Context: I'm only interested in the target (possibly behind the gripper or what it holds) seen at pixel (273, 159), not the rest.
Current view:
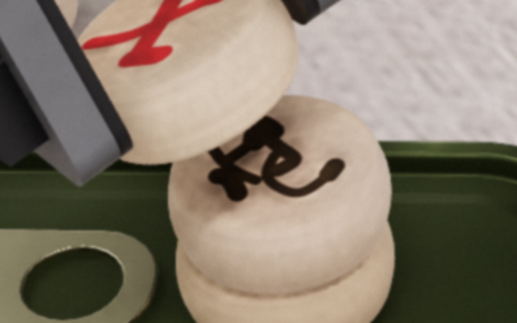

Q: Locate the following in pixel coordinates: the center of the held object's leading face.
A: (202, 98)
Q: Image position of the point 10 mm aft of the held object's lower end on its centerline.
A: (163, 25)
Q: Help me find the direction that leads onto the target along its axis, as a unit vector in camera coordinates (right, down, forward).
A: [0.15, 0.73, 0.66]
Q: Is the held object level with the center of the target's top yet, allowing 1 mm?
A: no
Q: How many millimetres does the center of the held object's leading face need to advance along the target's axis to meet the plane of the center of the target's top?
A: 13.0 mm
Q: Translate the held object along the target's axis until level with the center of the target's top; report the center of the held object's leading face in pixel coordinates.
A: (220, 187)
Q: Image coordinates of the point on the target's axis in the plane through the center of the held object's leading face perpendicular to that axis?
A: (256, 70)
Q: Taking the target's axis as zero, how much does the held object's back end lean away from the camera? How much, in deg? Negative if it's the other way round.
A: +10
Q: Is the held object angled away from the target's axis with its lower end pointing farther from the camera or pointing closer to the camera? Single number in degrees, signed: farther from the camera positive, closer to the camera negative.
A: -10
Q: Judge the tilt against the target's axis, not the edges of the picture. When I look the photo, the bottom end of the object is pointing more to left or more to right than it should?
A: right
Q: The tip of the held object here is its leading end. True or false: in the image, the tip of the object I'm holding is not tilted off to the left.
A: True
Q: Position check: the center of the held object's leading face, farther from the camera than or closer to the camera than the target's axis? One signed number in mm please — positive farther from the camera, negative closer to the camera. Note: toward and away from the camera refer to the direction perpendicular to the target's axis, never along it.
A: -2.9
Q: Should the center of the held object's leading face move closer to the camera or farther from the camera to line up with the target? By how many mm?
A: farther, 2.9 mm
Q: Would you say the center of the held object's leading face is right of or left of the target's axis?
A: left
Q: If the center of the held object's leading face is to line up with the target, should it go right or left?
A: right
